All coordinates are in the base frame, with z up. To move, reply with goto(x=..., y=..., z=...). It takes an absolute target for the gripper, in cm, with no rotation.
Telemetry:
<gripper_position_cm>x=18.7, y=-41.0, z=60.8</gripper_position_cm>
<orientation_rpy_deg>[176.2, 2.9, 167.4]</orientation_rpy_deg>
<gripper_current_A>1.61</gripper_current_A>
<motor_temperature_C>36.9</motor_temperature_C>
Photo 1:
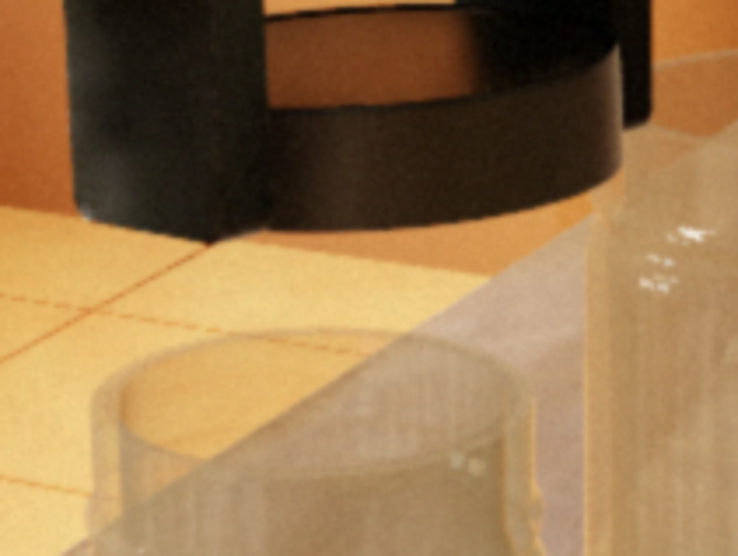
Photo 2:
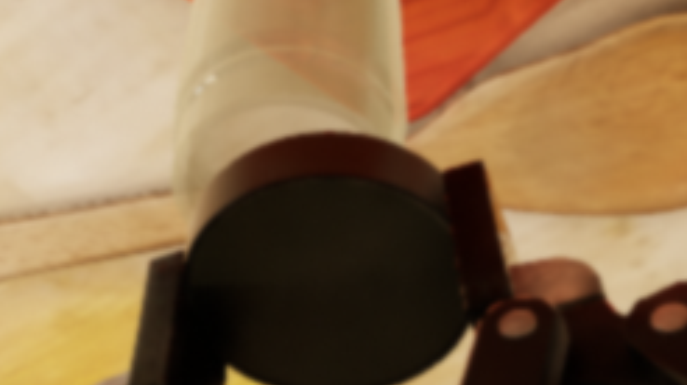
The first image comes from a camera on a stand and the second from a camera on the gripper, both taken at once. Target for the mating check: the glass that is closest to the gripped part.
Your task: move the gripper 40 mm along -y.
goto(x=18.7, y=-45.0, z=60.8)
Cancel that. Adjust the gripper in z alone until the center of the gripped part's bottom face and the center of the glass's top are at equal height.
goto(x=18.7, y=-41.0, z=58.7)
